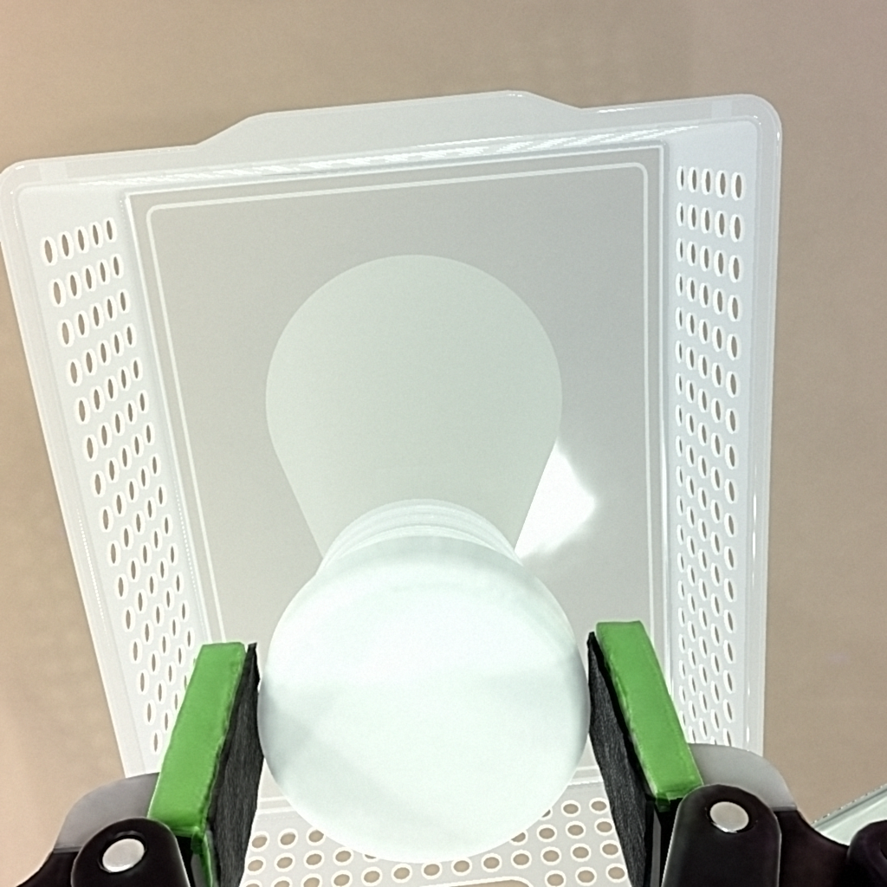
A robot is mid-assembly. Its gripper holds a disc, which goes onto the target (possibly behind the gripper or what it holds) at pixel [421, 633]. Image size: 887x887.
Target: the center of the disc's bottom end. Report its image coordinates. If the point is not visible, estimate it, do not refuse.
[423, 679]
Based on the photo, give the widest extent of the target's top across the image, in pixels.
230
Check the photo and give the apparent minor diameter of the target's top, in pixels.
202
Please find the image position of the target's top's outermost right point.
[537, 629]
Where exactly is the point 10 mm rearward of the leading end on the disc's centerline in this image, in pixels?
[424, 711]
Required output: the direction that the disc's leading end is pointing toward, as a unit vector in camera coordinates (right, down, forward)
[-0.04, -0.26, 0.96]
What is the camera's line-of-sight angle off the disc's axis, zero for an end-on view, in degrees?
29.1
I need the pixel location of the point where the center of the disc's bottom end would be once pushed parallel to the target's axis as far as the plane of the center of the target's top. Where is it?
[421, 603]
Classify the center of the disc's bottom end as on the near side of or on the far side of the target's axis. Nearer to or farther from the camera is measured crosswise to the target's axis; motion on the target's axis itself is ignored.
Near side
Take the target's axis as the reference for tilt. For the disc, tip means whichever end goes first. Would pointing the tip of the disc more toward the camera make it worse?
No
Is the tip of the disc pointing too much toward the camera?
No
